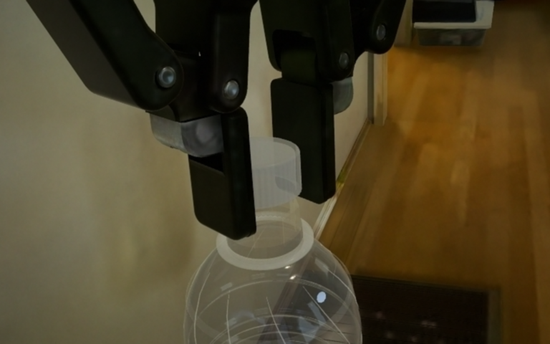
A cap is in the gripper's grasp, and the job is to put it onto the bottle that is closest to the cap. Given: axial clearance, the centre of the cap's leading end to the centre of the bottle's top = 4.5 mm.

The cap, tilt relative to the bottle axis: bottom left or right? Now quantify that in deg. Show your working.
Bottom at [255, 190]
10 mm back along its center line: [253, 160]
If it were straight, that would be at [252, 162]
The difference has a component of 1.0 px right
At about 3.25 px/mm, that's 1.0 / 3.25 = 0.3 mm
Its tail end leans asin(0.3 / 10) = 2° that way, so its bottom points left
Answer: left, 2°

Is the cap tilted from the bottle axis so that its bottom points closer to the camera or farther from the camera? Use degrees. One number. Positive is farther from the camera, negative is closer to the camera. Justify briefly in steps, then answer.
If it were straight, the cap would be seen about 60° from end-on
It's seen about 67° from end-on
Its tail end leans 67 - 60 = 7° farther from the camera, so its bottom points closer to the camera
Answer: -7

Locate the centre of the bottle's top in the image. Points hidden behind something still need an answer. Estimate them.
[262, 204]

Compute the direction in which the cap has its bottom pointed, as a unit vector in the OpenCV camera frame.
[0.04, 0.93, 0.36]

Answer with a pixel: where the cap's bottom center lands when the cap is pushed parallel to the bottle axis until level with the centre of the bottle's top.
[256, 202]
